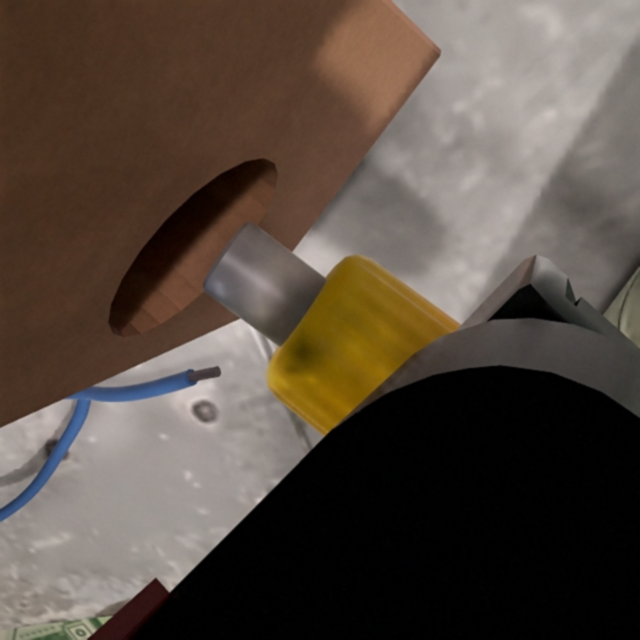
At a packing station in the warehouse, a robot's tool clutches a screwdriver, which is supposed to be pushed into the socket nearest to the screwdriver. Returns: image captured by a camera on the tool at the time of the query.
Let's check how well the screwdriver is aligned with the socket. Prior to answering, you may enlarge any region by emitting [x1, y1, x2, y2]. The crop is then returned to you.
[0, 40, 380, 420]
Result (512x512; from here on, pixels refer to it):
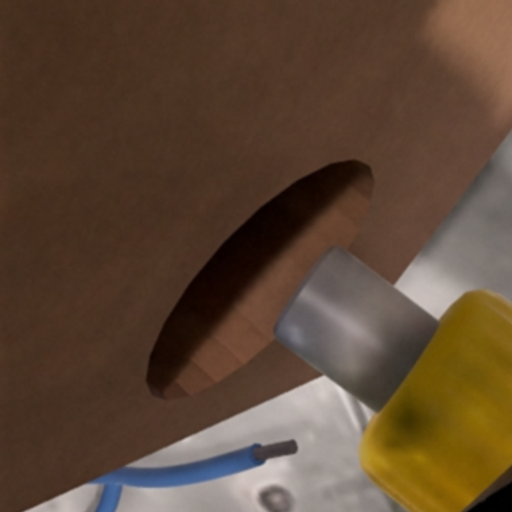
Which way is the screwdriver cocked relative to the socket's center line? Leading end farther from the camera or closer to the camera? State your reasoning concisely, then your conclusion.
If it were straight, the screwdriver would be seen about 73° from end-on
It's seen about 85° from end-on
Its back end leans 85 - 73 = 12° farther from the camera, so its leading end points closer to the camera
So: closer
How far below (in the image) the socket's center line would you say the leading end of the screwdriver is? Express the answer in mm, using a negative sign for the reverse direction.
-1.9
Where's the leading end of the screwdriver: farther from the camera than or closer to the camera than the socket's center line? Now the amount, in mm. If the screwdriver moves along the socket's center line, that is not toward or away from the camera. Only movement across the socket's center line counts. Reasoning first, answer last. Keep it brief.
Leading end at [300, 287], socket at [267, 285]
Gap along the axis ≈ 1.5 mm
Pushed straight in, it lands at [288, 276]
Its miss has a component of 10.1 px farther from the camera
Scale that way ≈ 3.59 px/mm
Offset = 10.1 / 3.59 = 2.8 mm
So: farther, 2.8 mm
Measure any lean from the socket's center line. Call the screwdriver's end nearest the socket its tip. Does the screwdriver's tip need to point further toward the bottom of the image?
No
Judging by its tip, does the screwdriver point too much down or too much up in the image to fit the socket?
down
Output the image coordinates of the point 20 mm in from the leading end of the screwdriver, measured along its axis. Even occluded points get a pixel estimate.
[478, 420]
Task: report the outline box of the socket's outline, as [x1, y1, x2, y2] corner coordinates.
[146, 161, 373, 399]
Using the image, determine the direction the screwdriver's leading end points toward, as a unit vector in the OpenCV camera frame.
[-0.80, -0.60, -0.08]
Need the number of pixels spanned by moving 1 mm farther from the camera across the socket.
3.7
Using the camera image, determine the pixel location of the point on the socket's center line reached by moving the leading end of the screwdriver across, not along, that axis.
[279, 296]
